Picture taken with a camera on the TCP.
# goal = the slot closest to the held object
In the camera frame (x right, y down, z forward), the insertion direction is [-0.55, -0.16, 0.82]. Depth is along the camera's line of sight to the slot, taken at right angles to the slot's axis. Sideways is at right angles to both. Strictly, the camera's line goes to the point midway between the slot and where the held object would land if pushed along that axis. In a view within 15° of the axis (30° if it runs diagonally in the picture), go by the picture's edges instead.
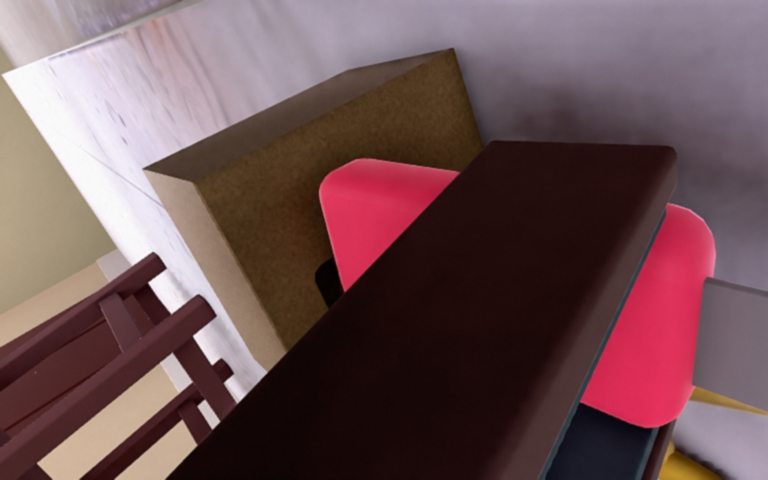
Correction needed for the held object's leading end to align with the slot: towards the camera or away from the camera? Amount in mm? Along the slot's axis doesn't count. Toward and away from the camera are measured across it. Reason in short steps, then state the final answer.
Leading end at [347, 230], slot at [357, 308]
Gap along the axis ≈ 16.5 mm
Pushed straight in, it lands at [308, 219]
Its miss has a component of 80.1 px towards the camera
Scale that way ≈ 3.95 px/mm
Offset = 80.1 / 3.95 = 20.3 mm
Answer: away, 20.3 mm
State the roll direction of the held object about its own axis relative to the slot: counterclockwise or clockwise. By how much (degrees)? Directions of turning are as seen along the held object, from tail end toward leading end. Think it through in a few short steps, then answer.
Across its leading end, its midline runs from [332, 169] to [360, 285]
Matched to the slot, that would run from [327, 172] to [365, 282]
So it's rolled about 6° clockwise
Answer: clockwise, 6°
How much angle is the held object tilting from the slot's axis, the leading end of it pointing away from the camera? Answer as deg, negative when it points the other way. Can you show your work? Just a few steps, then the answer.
If it were straight, the held object would be seen about 31° from end-on
It's seen about 44° from end-on
Its tail end leans 44 - 31 = 13° away from the camera, so its leading end points towards the camera
Answer: -13
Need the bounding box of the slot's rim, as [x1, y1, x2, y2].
[310, 241, 399, 372]
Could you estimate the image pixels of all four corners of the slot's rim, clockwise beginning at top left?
[310, 271], [355, 241], [399, 340], [359, 372]
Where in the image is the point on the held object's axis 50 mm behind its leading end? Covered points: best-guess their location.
[625, 311]
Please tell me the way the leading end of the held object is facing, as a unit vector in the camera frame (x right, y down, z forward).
[-0.71, -0.21, 0.67]
